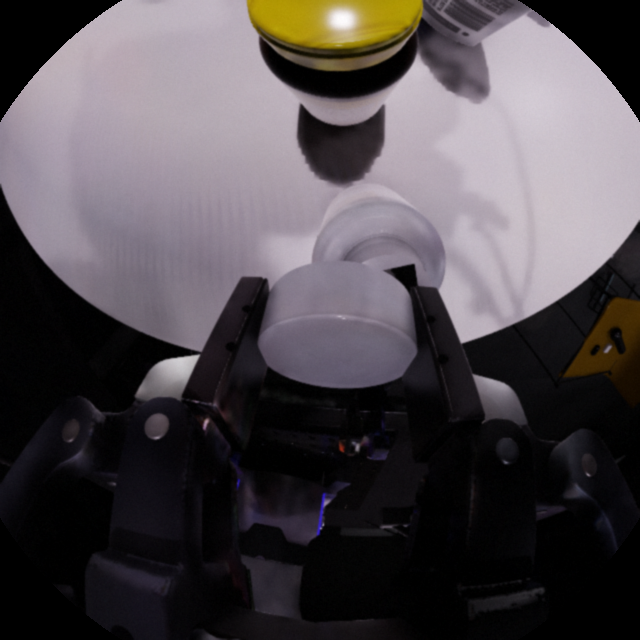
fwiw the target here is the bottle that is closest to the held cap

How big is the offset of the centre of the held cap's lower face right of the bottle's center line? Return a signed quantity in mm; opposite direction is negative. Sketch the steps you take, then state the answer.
Leading end at (339, 313), bottle at (387, 299)
Gap along the axis ≈ 14.5 mm
Pushed straight on, it lands at (341, 288)
Its miss has a component of 45.5 px left
Scale that way ≈ 3.1 px/mm
Offset = 45.5 / 3.1 = 14.7 mm
=> -14.7

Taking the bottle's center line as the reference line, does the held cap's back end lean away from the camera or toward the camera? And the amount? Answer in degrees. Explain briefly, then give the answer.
If it were straight, the held cap would be seen about 34° from end-on
It's seen about 55° from end-on
Its back end leans 55 - 34 = 21° away from the camera, so its leading end points toward the camera
=> 21° away

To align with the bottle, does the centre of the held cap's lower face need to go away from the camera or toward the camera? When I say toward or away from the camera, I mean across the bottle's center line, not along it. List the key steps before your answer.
Leading end at (339, 313), bottle at (387, 299)
Gap along the axis ≈ 14.5 mm
Pushed straight on, it lands at (341, 288)
Its miss has a component of 15.7 px toward the camera
Scale that way ≈ 2.7 px/mm
Offset = 15.7 / 2.7 = 5.8 mm
=> away

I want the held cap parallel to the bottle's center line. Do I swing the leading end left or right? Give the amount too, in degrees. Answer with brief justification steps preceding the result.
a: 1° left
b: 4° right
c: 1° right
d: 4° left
Leading end at (339, 313)
10 mm back along its center line: (337, 346)
If it were straight, that would be at (338, 337)
The difference has a component of 2.8 px left
At about 4.06 px/mm, that's 2.8 / 4.06 = 0.7 mm
Its back end leans asin(0.7 / 10) = 4° that way, so its leading end points right
=> d

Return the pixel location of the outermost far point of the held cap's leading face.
(349, 347)

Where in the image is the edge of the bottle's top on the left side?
(340, 303)

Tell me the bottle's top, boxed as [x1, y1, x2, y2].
[340, 254, 433, 335]

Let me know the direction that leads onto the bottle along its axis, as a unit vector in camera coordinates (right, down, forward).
[0.09, -0.58, 0.81]

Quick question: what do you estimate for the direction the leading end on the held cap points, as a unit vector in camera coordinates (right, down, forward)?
[0.09, -0.83, 0.55]

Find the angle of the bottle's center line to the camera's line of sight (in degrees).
32

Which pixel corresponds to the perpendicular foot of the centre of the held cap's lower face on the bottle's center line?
(394, 325)

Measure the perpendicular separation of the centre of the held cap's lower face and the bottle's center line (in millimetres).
15.8
